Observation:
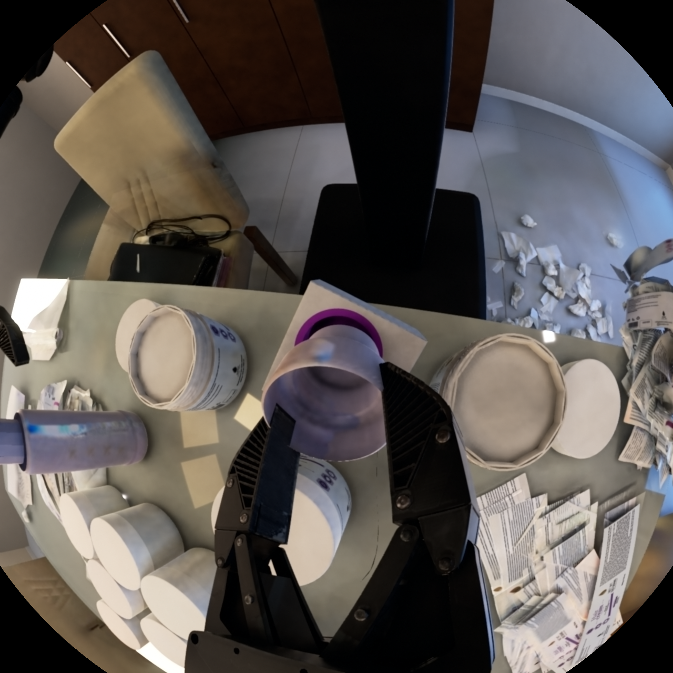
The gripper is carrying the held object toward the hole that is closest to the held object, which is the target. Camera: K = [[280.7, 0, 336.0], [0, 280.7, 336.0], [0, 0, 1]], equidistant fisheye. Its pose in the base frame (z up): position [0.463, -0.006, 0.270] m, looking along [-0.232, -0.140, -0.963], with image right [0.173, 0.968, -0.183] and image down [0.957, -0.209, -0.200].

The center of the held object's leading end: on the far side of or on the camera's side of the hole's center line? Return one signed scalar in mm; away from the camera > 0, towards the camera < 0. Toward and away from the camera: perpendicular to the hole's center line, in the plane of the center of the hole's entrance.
0
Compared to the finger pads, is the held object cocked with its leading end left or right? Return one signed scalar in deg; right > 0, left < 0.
0
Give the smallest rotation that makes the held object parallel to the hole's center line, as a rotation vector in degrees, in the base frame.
[-6, -14, 3]
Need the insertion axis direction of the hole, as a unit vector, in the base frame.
[-0.42, 0.00, -0.91]
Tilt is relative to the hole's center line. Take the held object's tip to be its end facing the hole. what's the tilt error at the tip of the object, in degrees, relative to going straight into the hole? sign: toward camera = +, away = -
+15°
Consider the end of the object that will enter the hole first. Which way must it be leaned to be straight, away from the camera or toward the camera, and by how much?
Away from the camera, 15°
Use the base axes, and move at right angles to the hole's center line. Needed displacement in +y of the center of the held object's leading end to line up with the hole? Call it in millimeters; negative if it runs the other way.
-3
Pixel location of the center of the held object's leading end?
(341, 357)
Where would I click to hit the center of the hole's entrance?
(337, 352)
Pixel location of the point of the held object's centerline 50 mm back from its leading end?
(328, 412)
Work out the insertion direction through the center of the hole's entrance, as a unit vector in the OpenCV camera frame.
[0.09, -0.22, 0.97]
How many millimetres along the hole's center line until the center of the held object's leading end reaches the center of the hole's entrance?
5 mm
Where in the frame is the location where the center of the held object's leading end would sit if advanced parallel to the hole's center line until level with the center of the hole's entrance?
(342, 354)
